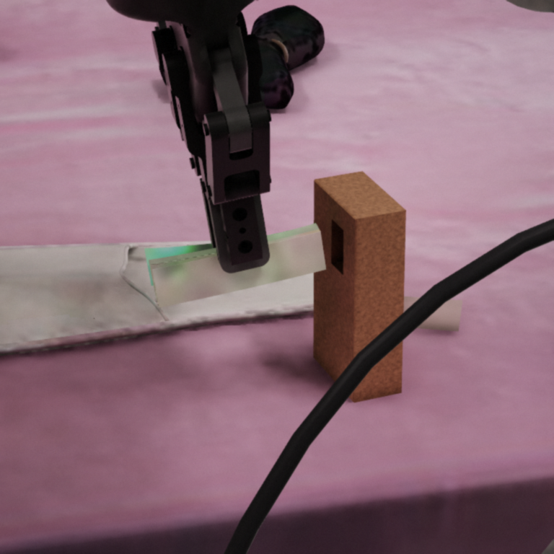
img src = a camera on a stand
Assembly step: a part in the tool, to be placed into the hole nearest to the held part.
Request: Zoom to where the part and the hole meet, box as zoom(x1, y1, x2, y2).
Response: zoom(170, 110, 390, 330)
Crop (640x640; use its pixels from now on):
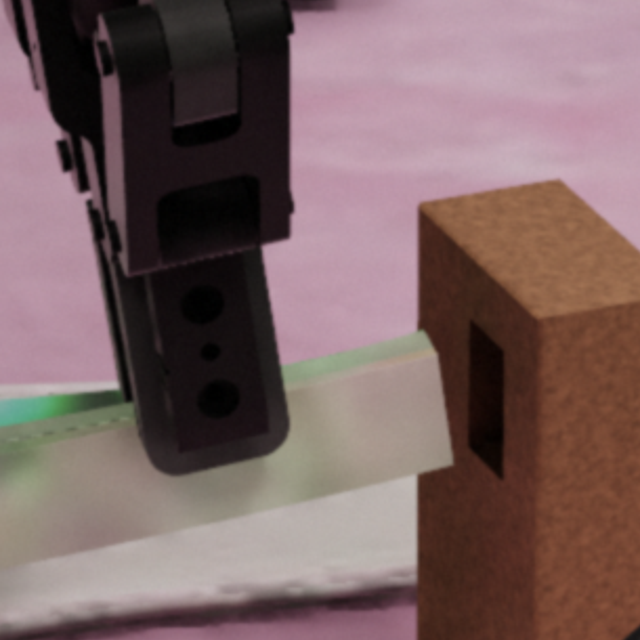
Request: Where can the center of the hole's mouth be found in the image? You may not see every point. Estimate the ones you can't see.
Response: x=486, y=399
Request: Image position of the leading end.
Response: x=439, y=397
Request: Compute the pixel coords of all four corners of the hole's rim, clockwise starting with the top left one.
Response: x=469, y=317, x=504, y=351, x=502, y=481, x=468, y=446
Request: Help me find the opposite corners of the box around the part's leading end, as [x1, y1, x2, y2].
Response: [424, 328, 454, 465]
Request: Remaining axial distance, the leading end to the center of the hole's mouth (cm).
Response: 0.7 cm
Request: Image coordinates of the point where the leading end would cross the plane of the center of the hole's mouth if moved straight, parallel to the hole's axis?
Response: x=482, y=389
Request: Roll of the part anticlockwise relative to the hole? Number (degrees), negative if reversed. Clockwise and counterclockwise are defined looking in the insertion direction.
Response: 1.4
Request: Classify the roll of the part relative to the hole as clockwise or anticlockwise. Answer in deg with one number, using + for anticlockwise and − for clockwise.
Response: 1.4
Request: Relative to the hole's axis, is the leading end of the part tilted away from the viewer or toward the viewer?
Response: Toward
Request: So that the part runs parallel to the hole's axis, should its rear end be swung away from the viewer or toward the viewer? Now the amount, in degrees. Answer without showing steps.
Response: Toward, 13.1°
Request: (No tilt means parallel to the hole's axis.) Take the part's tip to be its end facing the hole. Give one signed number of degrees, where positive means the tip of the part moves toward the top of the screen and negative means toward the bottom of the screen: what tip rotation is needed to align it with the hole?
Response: -2.1
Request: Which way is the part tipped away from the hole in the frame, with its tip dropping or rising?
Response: rising
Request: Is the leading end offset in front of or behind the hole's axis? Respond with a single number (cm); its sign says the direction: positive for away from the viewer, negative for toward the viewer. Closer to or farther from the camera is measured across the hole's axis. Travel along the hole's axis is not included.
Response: 0.1
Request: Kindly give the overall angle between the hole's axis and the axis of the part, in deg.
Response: 13.3°
